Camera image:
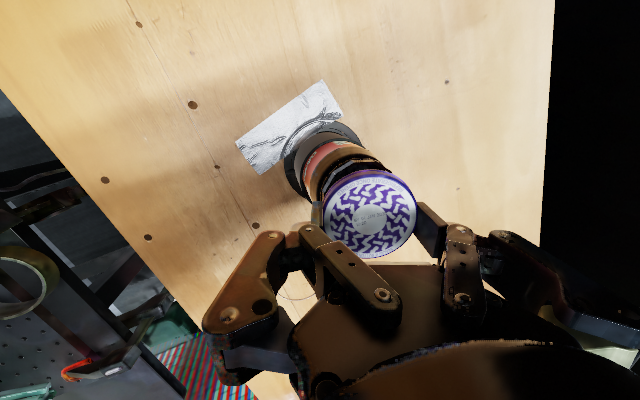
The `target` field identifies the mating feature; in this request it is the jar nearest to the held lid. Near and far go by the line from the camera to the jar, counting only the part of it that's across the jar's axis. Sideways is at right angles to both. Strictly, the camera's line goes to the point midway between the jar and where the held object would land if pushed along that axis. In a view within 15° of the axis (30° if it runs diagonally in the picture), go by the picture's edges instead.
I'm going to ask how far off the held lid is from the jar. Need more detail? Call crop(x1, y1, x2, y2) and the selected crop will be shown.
crop(280, 130, 440, 290)
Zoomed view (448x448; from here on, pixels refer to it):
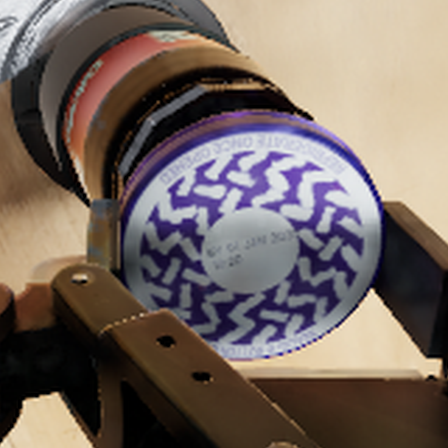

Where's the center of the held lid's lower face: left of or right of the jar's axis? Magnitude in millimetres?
left, 4.3 mm

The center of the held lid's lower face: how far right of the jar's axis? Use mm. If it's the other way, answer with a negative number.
-4.3

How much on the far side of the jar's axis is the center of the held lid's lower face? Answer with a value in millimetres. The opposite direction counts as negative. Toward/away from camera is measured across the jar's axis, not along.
+3.8

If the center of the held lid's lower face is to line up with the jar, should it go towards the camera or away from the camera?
towards
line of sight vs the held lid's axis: 30.0°
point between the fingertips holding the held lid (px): [237, 221]

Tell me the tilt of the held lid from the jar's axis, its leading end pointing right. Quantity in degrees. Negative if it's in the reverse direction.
+10.6

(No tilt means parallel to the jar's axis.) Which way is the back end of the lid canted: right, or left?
It's canted left.
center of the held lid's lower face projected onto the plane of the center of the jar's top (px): [226, 216]
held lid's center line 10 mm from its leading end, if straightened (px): [259, 253]
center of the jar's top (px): [230, 197]
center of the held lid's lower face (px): [244, 236]
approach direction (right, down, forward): [-0.18, -0.36, 0.92]
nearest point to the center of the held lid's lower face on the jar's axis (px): [247, 215]
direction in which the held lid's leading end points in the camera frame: [0.01, -0.42, 0.91]
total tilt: 11.7°
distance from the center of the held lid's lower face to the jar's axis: 5.8 mm
